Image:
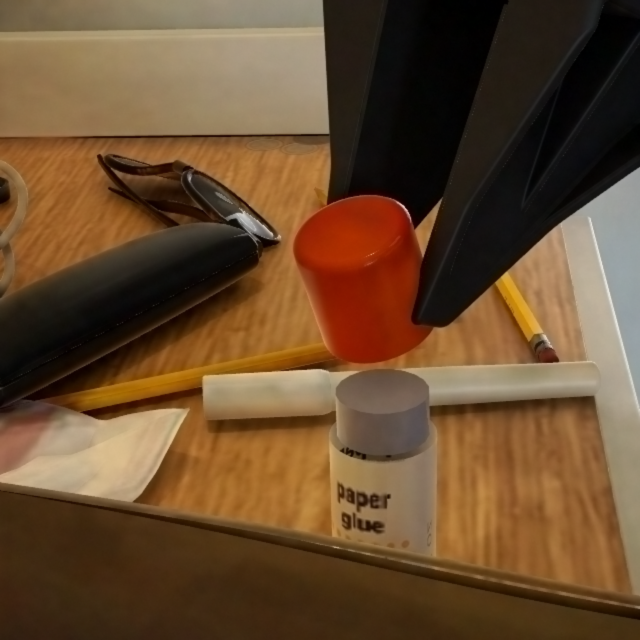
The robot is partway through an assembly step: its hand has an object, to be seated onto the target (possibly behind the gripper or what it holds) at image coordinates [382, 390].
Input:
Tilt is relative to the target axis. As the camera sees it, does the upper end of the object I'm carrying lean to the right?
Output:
No

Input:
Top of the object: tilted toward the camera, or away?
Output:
Toward

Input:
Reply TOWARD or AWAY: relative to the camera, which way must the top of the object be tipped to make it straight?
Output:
AWAY

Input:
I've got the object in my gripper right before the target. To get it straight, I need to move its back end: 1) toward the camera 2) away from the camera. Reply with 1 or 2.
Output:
2
